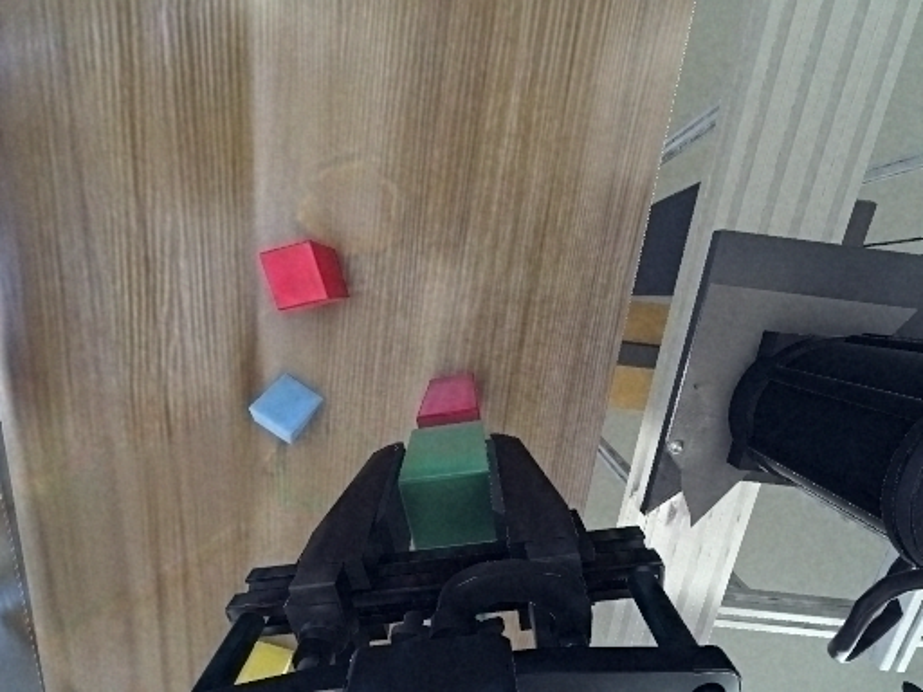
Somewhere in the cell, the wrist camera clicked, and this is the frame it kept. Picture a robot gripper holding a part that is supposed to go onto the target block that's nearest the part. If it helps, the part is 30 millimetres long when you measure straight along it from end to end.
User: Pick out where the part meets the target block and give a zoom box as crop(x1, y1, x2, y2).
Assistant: crop(340, 340, 550, 550)
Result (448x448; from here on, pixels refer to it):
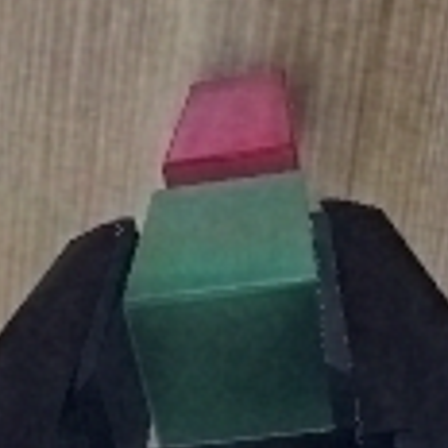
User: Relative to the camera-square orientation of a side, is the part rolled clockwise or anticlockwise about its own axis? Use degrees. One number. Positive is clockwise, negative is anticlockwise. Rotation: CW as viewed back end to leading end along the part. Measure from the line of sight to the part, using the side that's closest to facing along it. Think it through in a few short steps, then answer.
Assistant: Across its leading end, its midline runs from (165, 252) to (313, 233)
Square to the camera, that would run from (164, 240) to (313, 245)
So it's rolled about 11° anticlockwise
Final answer: -11
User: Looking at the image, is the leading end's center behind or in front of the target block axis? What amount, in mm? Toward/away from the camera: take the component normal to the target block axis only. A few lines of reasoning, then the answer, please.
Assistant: Leading end at (239, 243), target block at (238, 219)
Gap along the axis ≈ 11.1 mm
Pushed straight on, it lands at (240, 214)
Its miss has a component of 4.3 px toward the viewer
Scale that way ≈ 4.34 px/mm
Offset = 4.3 / 4.34 = 1.0 mm
Final answer: 1.0 mm in front
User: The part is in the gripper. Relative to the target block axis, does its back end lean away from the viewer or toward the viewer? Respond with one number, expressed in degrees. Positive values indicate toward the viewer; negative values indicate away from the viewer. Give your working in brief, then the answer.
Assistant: If it were straight, the part would be seen about 31° from end-on
It's seen about 37° from end-on
Its back end leans 37 - 31 = 6° away from the viewer, so its leading end points toward the viewer
Final answer: -6
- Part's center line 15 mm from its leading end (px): (237, 298)
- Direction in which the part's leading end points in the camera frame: [-0.01, -0.29, 0.96]
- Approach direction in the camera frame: [0.00, -0.18, 0.98]
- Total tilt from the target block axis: 6°
